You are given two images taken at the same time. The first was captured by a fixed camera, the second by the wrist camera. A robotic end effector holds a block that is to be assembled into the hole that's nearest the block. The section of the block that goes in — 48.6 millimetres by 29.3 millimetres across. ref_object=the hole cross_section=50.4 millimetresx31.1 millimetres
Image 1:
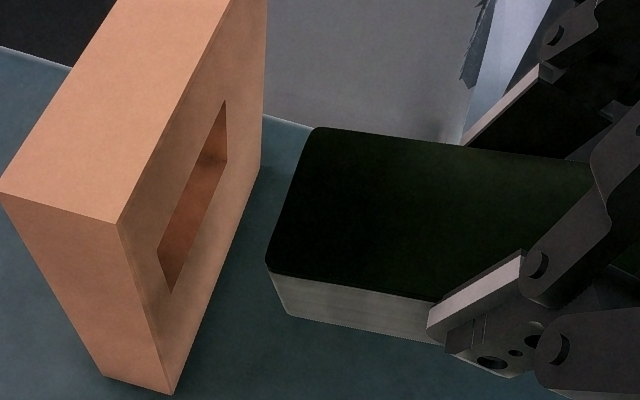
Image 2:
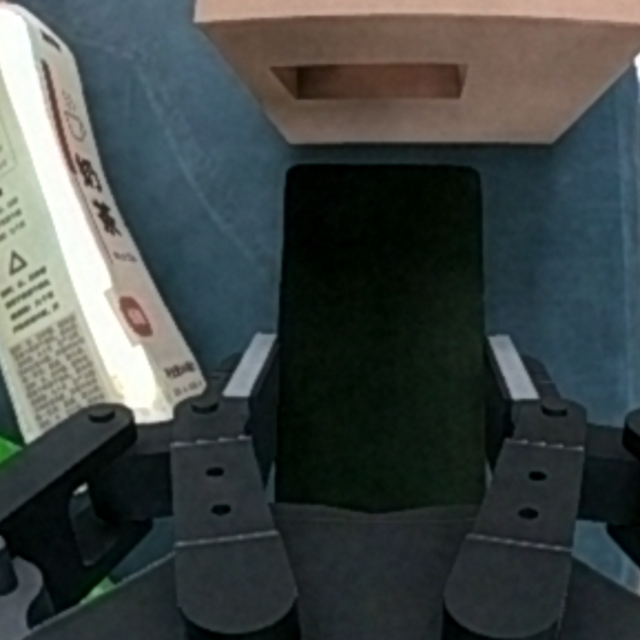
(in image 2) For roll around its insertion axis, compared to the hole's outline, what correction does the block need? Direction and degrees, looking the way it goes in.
Counterclockwise 3°
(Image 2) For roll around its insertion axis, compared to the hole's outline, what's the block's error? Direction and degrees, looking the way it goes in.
Clockwise 3°
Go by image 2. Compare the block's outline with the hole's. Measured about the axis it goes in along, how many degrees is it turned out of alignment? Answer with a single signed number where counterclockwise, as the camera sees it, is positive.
-3 degrees
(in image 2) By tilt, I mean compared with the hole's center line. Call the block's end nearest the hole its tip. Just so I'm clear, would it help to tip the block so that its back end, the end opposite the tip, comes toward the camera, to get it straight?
No
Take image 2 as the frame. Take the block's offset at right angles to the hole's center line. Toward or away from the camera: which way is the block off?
Away from the camera
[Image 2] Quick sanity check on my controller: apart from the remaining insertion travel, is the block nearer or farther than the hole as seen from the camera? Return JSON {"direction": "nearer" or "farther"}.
{"direction": "farther"}
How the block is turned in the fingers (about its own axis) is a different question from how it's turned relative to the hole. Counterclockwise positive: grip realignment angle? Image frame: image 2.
+2°
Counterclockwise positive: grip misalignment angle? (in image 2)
-2°
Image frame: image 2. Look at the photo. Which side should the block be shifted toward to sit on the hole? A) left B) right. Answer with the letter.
A
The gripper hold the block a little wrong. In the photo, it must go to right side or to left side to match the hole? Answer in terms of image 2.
Left side
